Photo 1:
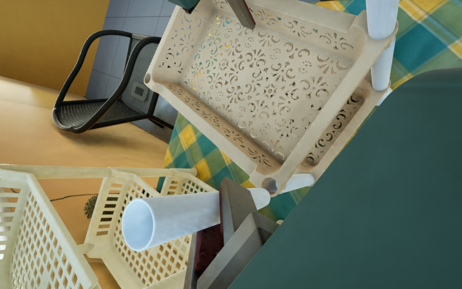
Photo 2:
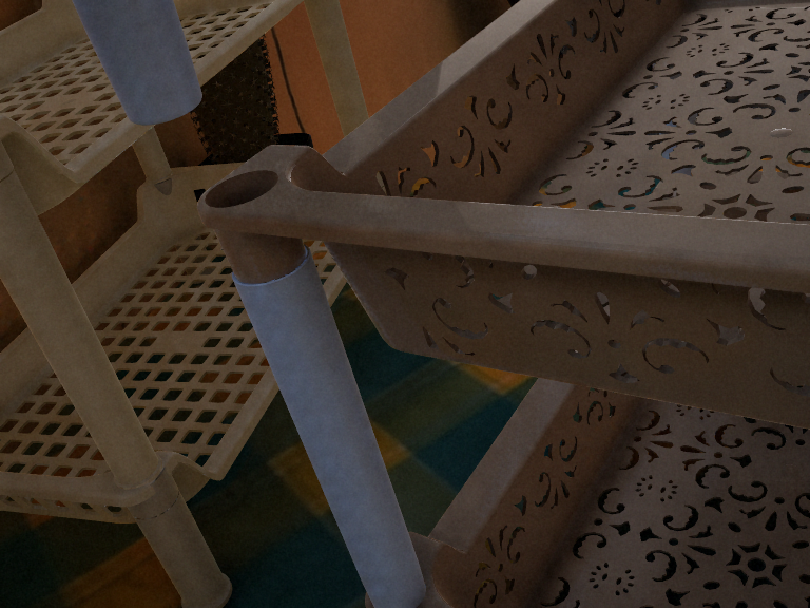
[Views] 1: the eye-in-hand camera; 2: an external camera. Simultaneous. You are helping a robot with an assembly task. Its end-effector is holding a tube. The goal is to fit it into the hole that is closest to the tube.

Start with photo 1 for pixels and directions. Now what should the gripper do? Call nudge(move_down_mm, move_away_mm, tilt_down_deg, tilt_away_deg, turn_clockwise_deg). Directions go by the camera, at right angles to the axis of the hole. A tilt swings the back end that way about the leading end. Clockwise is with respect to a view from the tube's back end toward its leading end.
nudge(-8.3, 0.7, 1, 5, 0)
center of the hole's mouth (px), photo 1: [269, 186]
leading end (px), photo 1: [261, 197]
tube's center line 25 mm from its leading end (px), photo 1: [249, 200]
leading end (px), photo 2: [166, 107]
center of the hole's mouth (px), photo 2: [241, 188]
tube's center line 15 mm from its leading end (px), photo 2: [137, 34]
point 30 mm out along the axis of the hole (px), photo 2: [190, 51]
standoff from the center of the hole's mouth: 21.5 mm
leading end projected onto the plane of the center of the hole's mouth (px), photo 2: [205, 203]
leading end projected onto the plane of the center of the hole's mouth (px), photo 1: [272, 194]

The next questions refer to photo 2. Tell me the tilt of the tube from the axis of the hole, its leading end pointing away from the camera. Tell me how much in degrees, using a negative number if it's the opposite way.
5
